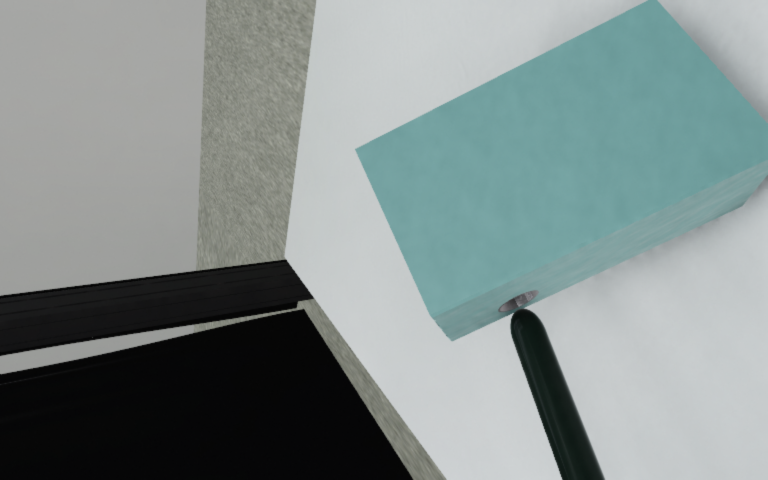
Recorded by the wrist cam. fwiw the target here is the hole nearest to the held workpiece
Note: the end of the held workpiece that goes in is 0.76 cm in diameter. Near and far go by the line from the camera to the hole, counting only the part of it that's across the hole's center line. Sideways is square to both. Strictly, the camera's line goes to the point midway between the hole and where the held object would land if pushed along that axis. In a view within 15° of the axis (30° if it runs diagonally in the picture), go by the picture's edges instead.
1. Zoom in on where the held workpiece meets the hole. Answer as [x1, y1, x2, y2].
[460, 260, 610, 410]
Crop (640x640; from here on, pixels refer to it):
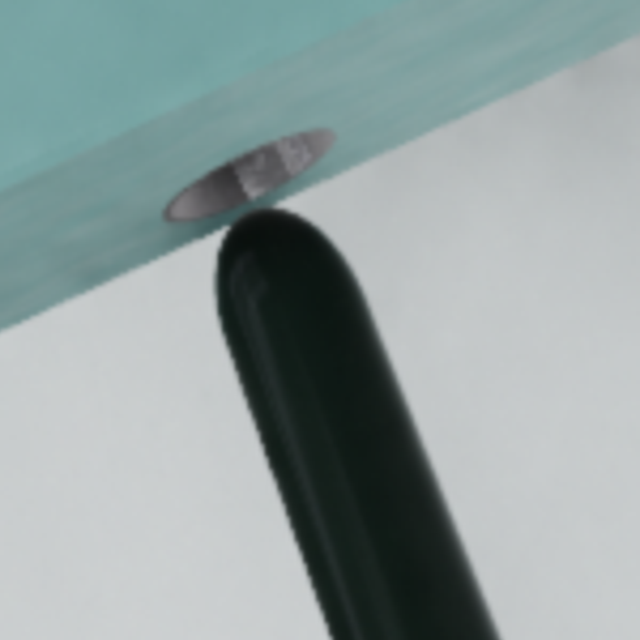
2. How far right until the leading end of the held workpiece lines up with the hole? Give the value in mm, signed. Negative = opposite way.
+0.6
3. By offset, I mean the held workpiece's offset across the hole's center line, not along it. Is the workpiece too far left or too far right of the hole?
left
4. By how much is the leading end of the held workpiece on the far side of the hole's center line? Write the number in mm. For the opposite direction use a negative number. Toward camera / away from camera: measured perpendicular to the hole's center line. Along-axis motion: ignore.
+5.0
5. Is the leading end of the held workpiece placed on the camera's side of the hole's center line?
no
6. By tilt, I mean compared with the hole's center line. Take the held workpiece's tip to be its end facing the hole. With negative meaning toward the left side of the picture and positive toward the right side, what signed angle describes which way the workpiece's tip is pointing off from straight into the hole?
+6.7°
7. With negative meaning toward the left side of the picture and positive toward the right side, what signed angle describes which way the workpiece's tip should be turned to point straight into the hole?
-6.7°
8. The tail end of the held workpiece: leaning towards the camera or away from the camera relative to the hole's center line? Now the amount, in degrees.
towards, 12.0 degrees
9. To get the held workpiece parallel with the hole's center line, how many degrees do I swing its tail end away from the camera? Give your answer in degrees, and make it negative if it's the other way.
+12.0
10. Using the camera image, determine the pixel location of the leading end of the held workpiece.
(255, 213)
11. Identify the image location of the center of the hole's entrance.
(249, 177)
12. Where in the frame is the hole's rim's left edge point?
(171, 215)
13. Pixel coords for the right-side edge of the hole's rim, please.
(328, 138)
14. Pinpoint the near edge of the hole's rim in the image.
(239, 158)
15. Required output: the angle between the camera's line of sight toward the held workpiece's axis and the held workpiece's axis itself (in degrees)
65.3 degrees
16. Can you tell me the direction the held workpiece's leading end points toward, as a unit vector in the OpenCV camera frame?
[-0.19, -0.79, 0.58]
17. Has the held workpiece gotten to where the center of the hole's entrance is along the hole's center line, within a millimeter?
yes
